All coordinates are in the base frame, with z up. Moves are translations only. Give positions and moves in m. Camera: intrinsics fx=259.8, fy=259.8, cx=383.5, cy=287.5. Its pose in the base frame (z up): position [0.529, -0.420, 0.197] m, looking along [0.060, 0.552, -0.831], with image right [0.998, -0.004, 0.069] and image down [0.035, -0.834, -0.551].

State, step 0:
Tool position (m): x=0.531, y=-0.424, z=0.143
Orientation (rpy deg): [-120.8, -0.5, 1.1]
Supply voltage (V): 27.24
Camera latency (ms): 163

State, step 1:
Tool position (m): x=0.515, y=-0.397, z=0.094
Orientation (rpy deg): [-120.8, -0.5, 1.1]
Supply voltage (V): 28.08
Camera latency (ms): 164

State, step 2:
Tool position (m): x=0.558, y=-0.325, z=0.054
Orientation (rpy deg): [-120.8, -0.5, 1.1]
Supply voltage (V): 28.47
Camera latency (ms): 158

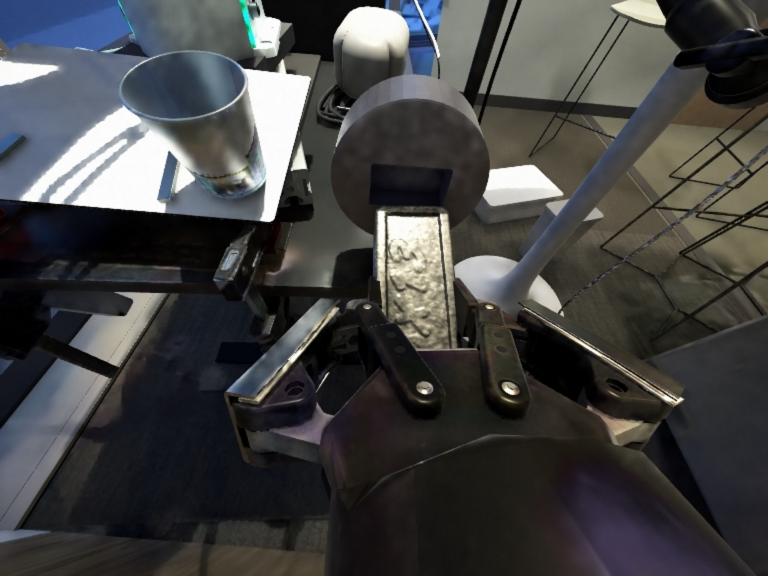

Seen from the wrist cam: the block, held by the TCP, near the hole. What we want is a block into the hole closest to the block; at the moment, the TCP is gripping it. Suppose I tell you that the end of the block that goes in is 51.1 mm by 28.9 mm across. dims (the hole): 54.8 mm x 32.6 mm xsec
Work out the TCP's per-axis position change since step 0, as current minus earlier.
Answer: x=0.027, y=0.099, z=-0.089
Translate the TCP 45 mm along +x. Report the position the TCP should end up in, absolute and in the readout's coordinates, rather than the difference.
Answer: x=0.603, y=-0.325, z=0.054
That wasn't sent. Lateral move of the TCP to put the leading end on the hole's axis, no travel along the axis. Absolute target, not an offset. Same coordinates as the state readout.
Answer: x=0.555, y=-0.325, z=0.071
